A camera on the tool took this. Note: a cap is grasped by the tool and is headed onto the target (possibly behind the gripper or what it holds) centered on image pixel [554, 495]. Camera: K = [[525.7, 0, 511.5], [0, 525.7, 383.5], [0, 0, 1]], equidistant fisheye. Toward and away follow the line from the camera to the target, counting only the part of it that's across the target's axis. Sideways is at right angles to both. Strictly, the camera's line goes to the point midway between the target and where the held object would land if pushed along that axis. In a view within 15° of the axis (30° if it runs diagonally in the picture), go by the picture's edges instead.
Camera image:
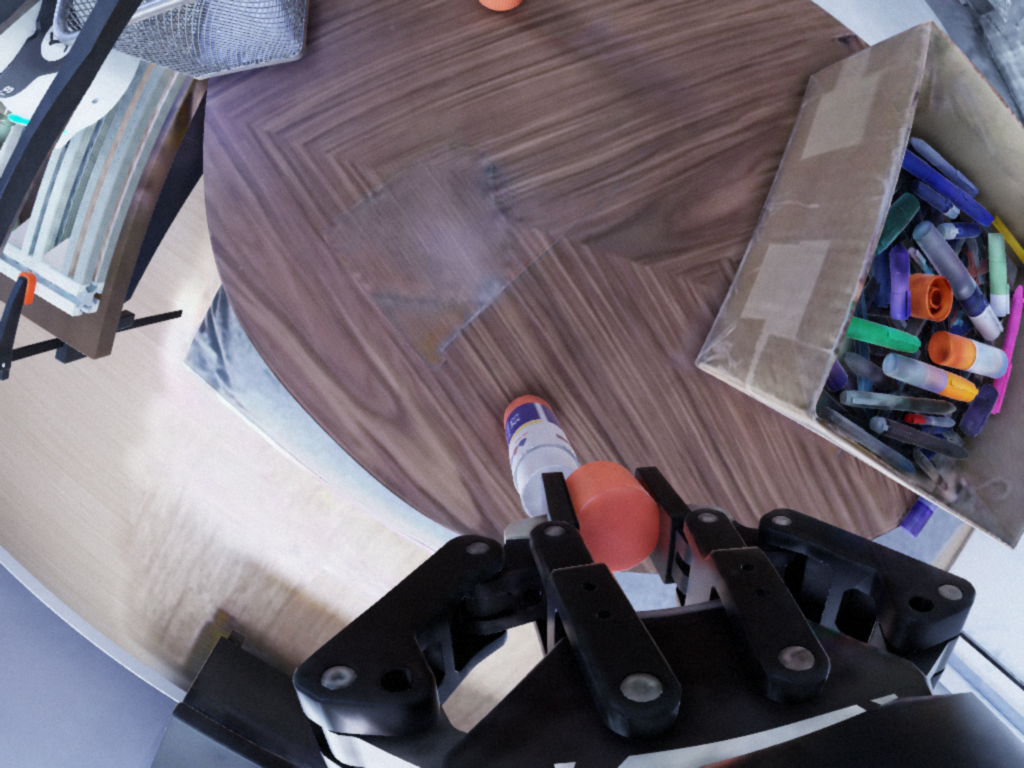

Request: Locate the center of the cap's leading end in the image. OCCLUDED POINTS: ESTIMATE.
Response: [599, 500]
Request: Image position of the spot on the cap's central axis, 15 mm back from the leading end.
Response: [609, 517]
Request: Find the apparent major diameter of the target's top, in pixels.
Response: 67
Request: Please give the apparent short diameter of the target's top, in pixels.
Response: 59
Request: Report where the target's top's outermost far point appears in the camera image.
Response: [566, 522]
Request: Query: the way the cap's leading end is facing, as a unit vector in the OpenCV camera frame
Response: [-0.05, -0.14, 0.99]
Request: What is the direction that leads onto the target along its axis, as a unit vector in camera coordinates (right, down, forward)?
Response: [-0.06, -0.21, 0.97]
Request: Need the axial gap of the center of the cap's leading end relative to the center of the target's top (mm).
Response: 18.5
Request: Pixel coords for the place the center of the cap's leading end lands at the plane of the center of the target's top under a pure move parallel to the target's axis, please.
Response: [588, 478]
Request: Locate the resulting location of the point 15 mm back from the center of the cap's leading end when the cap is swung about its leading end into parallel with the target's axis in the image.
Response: [610, 521]
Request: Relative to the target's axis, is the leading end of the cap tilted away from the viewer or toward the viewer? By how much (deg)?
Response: 4 deg away
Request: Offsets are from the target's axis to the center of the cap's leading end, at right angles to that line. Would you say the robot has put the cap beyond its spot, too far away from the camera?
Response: No
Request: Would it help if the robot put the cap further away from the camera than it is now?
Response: Yes
